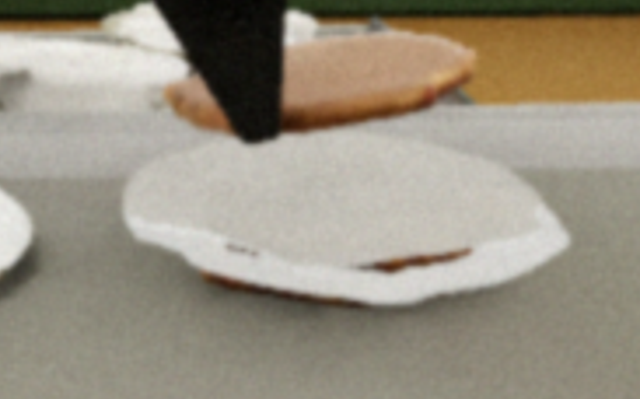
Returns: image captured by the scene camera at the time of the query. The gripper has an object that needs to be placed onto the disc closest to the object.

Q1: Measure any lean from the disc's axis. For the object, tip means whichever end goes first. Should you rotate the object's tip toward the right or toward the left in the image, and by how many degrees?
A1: Toward the left, 10°
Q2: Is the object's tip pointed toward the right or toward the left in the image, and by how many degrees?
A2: Toward the right, 10°
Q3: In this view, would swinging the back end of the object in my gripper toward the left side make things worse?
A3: Yes
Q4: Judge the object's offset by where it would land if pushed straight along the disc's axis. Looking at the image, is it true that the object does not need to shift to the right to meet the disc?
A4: No
